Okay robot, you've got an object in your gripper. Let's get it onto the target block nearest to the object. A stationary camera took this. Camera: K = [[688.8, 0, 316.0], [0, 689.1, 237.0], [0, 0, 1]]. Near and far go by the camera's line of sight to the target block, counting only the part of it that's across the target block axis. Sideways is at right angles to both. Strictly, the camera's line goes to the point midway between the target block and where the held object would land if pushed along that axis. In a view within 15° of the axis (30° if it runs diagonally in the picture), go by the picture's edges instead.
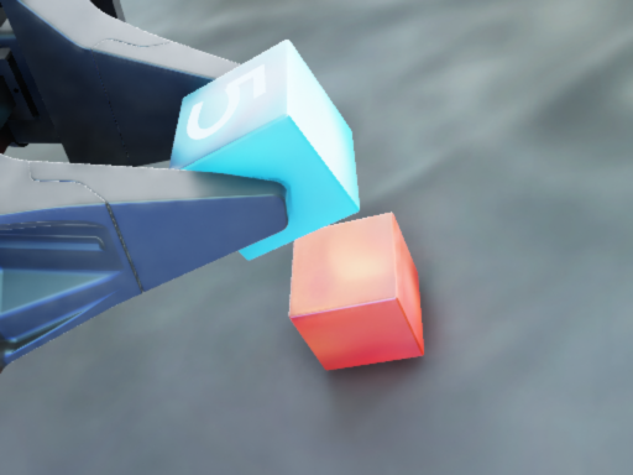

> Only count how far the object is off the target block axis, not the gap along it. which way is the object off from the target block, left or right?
left
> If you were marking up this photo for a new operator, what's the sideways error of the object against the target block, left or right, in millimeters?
Left, 1 mm
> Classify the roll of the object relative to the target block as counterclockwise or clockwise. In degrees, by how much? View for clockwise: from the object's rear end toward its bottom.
5.4° counterclockwise
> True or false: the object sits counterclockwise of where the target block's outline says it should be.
True.
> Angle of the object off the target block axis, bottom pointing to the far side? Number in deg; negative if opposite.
-7.1
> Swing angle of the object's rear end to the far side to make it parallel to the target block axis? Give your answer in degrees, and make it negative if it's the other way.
-7.1
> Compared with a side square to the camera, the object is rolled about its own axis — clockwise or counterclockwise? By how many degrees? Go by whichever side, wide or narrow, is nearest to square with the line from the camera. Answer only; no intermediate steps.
23.9° clockwise
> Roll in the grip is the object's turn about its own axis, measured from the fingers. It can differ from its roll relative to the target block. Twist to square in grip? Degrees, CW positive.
+7.6°
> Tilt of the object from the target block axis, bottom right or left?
Right
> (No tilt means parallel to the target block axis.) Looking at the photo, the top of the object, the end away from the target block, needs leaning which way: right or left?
right
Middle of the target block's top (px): (341, 262)
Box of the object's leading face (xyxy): [247, 130, 361, 262]
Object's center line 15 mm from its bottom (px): (267, 152)
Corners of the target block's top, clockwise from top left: (293, 231), (393, 210), (398, 298), (287, 318)
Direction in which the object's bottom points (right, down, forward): [0.51, 0.61, 0.61]
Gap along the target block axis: 0.030 m
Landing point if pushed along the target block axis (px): (341, 267)
